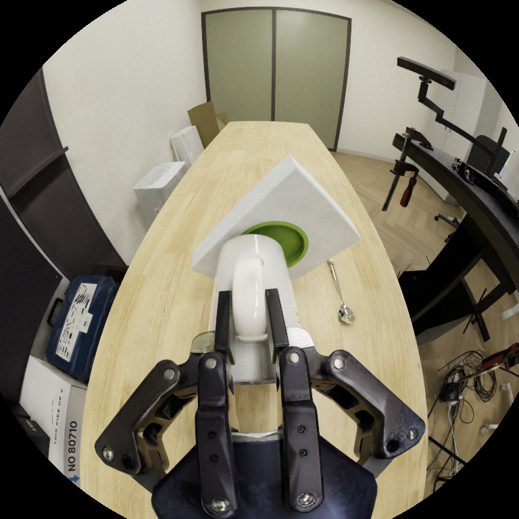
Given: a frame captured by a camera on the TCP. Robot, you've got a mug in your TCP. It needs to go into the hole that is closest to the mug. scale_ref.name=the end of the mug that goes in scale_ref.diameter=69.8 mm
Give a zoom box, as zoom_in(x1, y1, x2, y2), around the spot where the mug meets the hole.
zoom_in(130, 200, 370, 440)
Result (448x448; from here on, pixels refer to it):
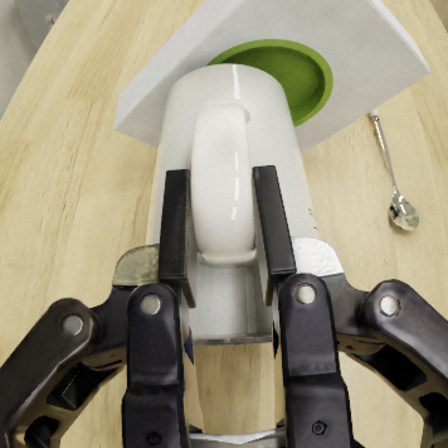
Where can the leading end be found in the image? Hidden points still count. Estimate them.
[226, 103]
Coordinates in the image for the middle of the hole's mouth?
[264, 93]
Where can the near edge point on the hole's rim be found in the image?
[262, 46]
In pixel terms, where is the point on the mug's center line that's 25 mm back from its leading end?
[227, 140]
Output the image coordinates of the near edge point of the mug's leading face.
[218, 62]
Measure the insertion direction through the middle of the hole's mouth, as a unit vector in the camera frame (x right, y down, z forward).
[-0.08, -0.77, 0.63]
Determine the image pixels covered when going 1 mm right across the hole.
1.7
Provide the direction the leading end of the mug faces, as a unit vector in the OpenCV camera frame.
[-0.06, -0.80, 0.60]
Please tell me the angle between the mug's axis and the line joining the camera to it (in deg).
52
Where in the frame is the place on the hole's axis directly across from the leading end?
[265, 96]
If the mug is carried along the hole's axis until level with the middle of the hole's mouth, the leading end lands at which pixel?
[226, 100]
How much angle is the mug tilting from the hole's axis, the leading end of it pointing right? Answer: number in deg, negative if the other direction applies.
1
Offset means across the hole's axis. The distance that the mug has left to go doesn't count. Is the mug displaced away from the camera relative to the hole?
Yes
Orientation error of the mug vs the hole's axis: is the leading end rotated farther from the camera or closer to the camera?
closer
